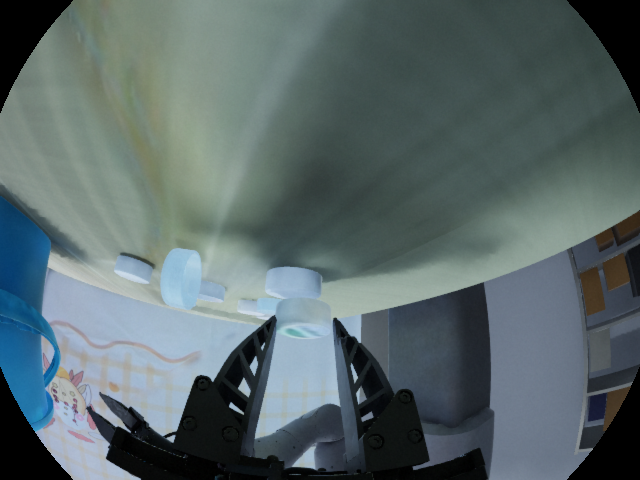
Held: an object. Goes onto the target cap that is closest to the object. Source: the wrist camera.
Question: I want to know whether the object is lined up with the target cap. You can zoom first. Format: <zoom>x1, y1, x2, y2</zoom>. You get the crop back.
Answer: <zoom>250, 260, 380, 390</zoom>
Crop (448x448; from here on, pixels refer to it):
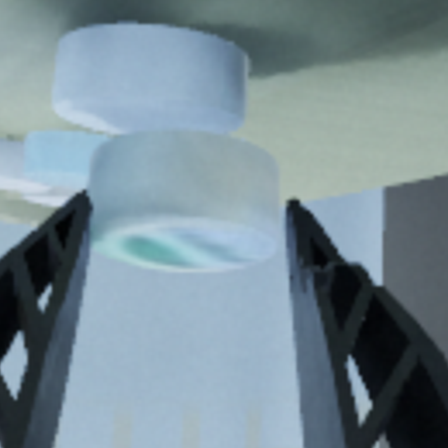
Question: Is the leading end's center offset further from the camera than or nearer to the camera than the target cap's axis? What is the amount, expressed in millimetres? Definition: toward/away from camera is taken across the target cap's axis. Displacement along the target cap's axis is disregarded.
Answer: Hard to tell from this view: somewhere between 11.0 mm nearer and 2.0 mm further. I'd look again from closer, or from another side.
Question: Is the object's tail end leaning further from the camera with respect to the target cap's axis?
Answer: No
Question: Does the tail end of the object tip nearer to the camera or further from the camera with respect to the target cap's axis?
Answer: Nearer
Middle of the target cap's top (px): (147, 122)
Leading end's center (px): (184, 167)
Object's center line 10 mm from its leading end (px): (182, 221)
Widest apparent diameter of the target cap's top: 191 px
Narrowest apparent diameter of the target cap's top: 39 px
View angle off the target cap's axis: 78.4°
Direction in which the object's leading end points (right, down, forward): [0.02, -0.78, 0.63]
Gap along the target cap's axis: 7.6 mm
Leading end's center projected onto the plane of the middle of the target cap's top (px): (187, 125)
